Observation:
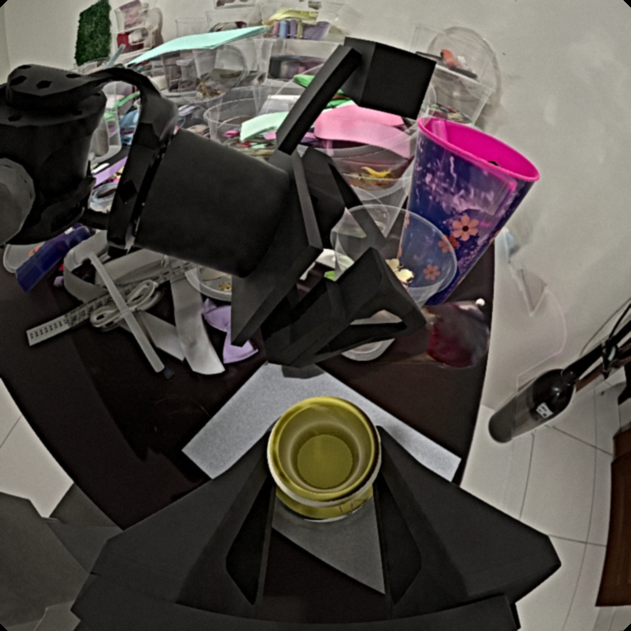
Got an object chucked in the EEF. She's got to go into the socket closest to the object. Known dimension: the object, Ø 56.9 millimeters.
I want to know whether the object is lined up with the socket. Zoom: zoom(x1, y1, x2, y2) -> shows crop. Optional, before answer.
zoom(220, 380, 420, 580)
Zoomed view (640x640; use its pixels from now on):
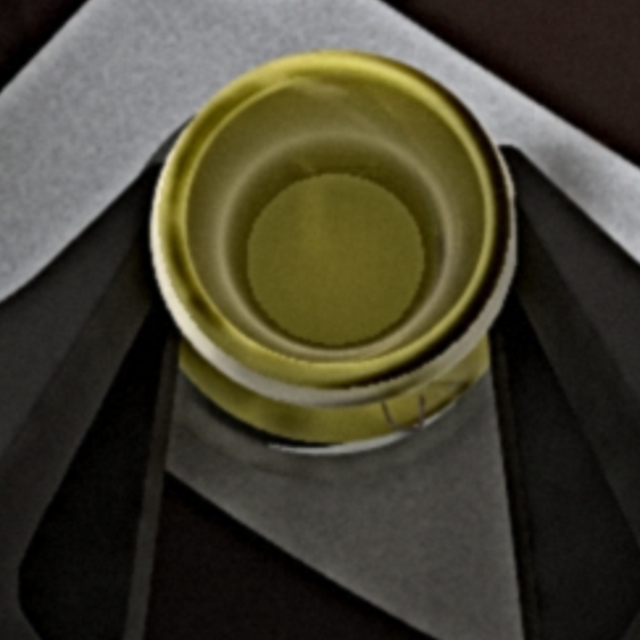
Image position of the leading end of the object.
(335, 261)
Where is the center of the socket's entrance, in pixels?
(327, 272)
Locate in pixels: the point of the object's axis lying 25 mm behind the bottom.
(332, 248)
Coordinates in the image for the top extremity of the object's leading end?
(332, 83)
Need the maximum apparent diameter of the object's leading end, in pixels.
373 px
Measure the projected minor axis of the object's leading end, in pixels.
356 px
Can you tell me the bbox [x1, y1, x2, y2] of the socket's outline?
[139, 100, 507, 453]
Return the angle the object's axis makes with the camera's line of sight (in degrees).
4°
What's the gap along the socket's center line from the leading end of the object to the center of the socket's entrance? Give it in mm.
Unclear from nearly end-on: about 0 to 16 mm. A look from the side would help.
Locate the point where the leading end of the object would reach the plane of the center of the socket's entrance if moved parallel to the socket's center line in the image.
(330, 266)
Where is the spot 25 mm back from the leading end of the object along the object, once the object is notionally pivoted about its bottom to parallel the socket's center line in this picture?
(362, 230)
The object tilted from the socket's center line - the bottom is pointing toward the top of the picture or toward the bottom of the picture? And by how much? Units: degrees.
up, 6°
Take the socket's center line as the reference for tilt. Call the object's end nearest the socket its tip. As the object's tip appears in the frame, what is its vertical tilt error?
Tip tilted up
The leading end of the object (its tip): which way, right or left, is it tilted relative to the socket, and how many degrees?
Right, 9°
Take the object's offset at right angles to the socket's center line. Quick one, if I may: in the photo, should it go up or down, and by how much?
Down, 1.0 mm
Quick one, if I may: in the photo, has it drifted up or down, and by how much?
Up, 1.0 mm
